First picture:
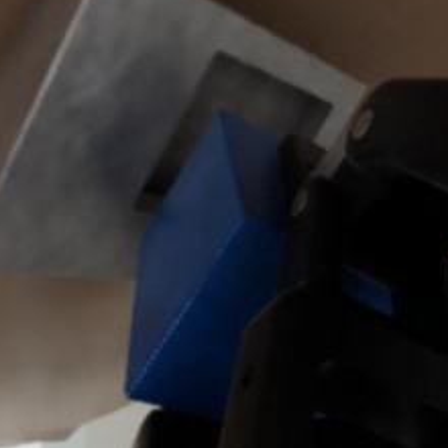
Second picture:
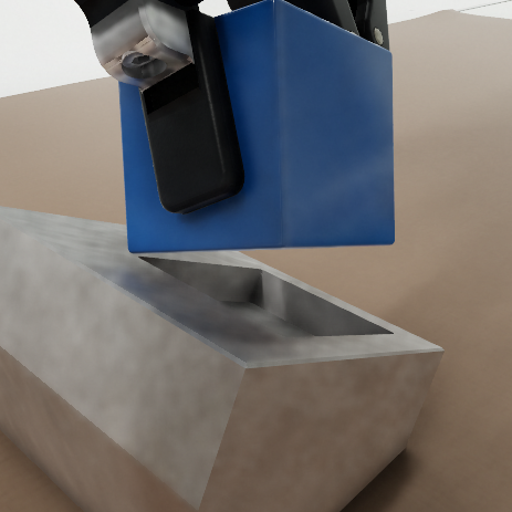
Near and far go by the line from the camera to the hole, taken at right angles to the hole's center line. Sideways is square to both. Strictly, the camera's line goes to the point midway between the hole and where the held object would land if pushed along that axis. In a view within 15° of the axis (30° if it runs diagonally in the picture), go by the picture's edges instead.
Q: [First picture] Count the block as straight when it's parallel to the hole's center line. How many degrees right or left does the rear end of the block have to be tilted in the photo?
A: 14° right.
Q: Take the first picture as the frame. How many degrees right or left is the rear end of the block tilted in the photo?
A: 14° left.
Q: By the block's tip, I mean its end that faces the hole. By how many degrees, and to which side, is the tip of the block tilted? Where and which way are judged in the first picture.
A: 14° to the right
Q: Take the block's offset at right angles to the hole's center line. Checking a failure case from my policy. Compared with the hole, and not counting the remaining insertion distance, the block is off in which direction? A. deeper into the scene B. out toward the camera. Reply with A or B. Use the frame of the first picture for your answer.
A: A
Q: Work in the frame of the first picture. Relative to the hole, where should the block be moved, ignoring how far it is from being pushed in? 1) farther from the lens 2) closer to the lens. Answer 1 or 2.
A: 2
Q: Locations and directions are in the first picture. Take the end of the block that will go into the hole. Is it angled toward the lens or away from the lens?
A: Away from the lens
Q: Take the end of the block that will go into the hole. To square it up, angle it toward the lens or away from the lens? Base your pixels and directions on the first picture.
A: Toward the lens
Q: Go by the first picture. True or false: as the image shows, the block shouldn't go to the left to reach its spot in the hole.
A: True
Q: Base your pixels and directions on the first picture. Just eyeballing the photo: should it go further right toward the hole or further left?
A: It should go further right.
